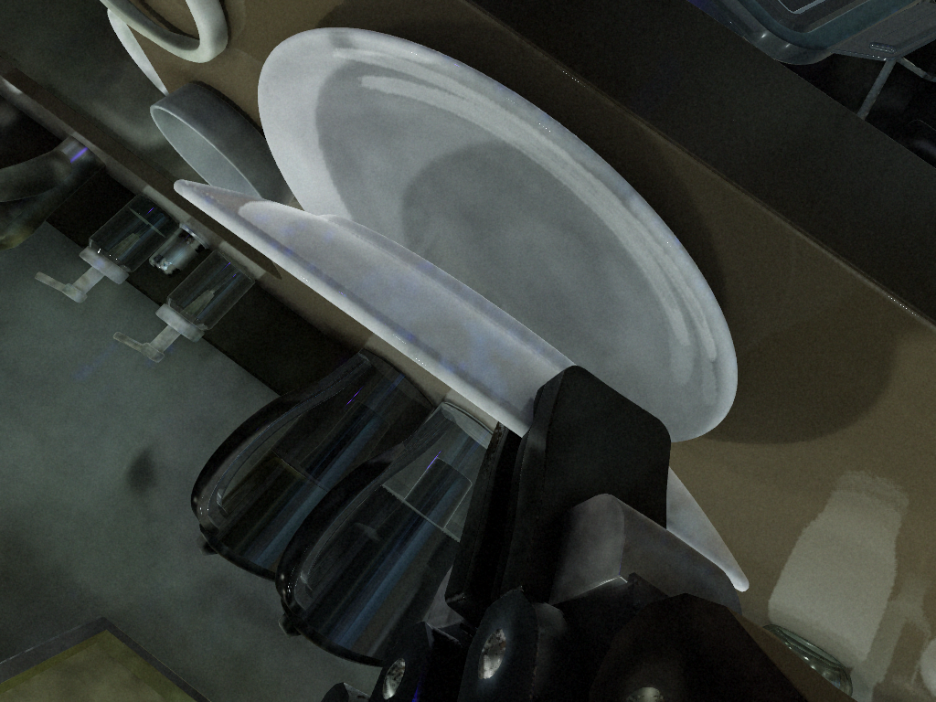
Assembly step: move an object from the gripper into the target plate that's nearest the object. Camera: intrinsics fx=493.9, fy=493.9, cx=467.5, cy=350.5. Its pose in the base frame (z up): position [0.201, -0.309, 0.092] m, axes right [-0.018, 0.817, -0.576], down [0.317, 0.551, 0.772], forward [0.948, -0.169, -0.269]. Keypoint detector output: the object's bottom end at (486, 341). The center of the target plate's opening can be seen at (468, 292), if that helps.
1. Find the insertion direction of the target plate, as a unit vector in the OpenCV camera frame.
[0.58, -0.77, 0.27]

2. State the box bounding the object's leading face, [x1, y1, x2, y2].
[322, 210, 666, 456]

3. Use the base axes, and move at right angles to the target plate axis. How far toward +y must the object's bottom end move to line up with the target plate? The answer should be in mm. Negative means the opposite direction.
-19.7

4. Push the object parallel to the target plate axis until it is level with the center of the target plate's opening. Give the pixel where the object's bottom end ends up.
(513, 304)

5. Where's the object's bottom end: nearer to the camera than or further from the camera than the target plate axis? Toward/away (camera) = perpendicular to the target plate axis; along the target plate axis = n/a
Nearer

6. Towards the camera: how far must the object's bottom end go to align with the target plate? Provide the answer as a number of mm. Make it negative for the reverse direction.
-17.9

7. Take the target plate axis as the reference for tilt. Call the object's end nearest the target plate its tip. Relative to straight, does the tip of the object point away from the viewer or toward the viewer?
toward

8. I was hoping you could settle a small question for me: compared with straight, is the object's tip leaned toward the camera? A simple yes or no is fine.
Yes

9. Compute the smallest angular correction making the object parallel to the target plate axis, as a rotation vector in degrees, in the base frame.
[-1, -11, 0]

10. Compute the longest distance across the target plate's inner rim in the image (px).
555 px

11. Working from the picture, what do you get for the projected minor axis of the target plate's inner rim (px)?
226 px

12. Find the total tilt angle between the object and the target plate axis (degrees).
11°
